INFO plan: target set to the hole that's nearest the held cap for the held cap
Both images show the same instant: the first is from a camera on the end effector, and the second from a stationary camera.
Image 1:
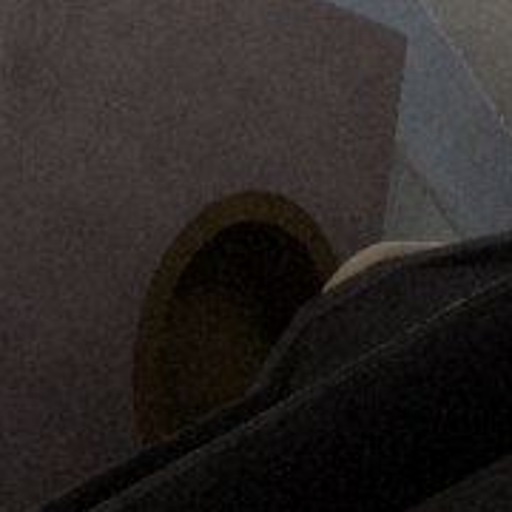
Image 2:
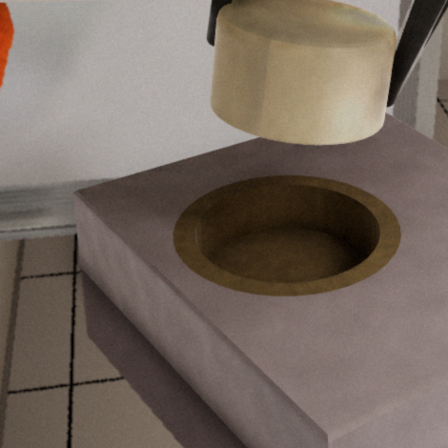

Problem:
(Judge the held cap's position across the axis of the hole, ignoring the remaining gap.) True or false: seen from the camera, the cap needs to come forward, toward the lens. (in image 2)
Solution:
True

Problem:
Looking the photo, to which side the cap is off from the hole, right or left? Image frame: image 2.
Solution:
Right

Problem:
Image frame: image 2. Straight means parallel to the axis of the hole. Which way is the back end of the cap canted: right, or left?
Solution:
It's canted right.

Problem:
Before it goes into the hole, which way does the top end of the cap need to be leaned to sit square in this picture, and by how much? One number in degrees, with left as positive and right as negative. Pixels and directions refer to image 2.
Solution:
5.8°

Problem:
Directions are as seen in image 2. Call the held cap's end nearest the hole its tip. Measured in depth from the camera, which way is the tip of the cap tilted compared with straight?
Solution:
Toward the camera

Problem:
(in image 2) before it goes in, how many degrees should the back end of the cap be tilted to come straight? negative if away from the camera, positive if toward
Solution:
+4.4°

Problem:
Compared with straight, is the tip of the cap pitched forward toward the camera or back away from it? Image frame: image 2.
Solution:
The tip is pitched forward toward the camera.
